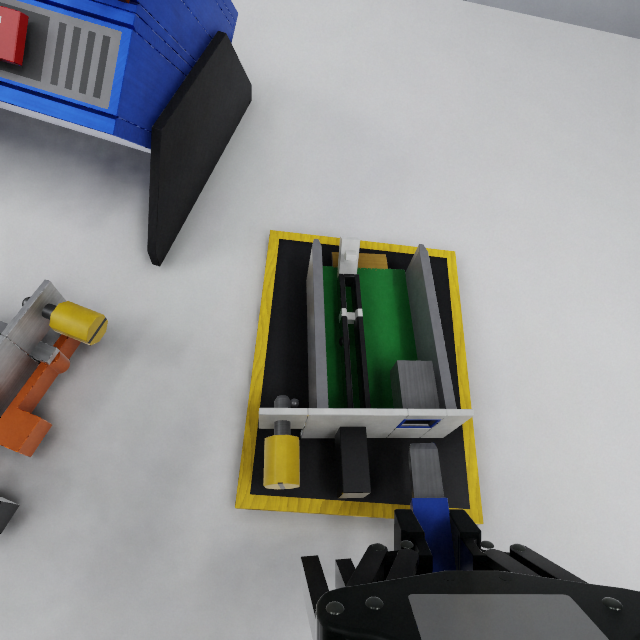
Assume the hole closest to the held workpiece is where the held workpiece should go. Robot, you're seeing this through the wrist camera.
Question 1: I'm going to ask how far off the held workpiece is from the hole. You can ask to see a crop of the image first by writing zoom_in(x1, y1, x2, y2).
zoom_in(340, 390, 530, 580)
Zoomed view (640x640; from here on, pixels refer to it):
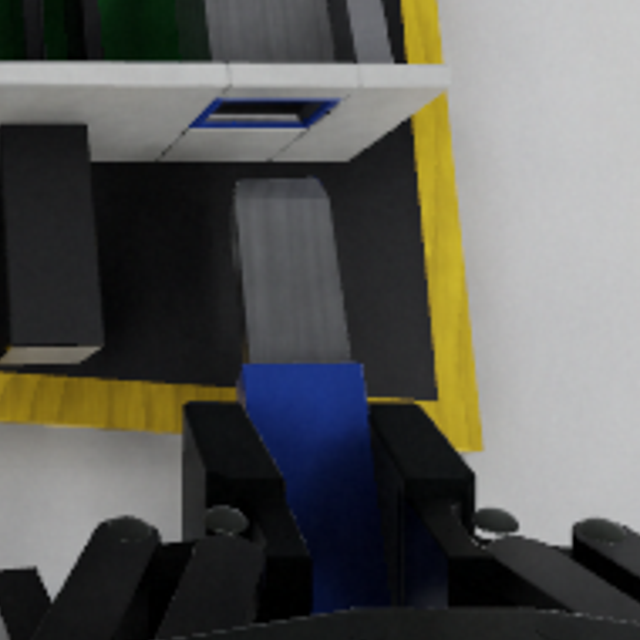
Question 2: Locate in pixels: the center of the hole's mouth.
[264, 114]
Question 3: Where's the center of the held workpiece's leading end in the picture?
[275, 186]
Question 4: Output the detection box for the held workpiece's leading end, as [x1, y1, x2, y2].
[230, 175, 321, 197]
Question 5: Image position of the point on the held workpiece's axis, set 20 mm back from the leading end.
[294, 347]
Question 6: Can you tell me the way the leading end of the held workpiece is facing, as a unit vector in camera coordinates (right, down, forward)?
[0.01, -0.83, 0.55]
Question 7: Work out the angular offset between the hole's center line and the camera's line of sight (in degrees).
75
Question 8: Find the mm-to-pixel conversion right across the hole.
7.7
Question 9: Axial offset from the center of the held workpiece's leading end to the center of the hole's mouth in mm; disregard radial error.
9 mm
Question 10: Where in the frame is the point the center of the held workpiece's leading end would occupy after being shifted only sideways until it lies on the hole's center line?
[274, 186]
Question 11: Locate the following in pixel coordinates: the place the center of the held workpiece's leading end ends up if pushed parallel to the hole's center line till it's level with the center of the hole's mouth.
[265, 115]
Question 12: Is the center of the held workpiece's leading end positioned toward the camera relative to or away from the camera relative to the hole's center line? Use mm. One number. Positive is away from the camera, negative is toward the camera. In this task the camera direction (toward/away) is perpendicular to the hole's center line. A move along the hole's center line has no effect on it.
0
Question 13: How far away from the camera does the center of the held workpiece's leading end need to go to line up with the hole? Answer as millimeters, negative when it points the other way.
0
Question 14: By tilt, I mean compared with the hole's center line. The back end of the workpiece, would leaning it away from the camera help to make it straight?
Yes
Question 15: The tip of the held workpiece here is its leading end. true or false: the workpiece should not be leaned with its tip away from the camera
true
